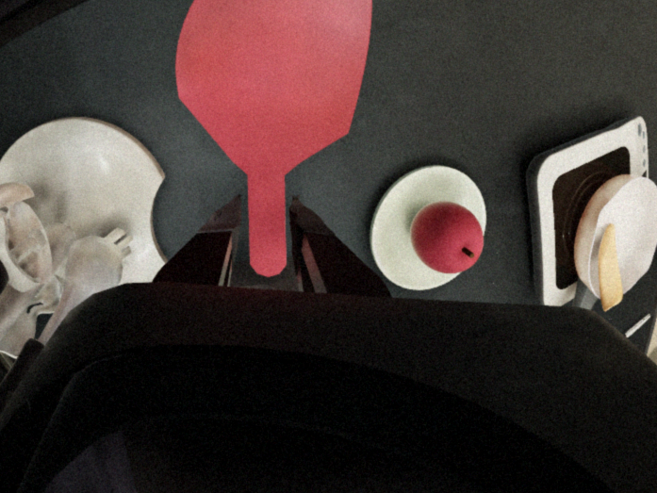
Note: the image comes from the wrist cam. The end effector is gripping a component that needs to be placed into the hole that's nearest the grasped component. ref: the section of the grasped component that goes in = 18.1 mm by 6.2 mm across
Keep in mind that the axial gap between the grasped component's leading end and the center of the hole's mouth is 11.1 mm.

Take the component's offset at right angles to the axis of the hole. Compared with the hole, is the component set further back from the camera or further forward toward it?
Further back

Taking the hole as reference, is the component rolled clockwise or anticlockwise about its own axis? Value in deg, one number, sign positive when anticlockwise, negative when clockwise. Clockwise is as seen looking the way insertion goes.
-9

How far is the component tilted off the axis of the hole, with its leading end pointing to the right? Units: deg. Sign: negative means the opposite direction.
-1

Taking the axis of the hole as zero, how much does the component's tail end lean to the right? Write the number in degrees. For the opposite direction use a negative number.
1

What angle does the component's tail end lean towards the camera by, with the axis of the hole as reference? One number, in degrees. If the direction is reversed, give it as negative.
4

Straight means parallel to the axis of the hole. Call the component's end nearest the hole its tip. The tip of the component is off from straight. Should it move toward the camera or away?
toward
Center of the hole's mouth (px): (252, 293)
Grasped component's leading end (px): (267, 271)
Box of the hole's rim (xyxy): [230, 284, 275, 303]
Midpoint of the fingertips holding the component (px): (265, 200)
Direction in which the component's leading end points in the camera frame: [-0.10, 0.57, 0.82]
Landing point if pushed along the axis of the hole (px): (266, 284)
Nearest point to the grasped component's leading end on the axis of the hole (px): (252, 281)
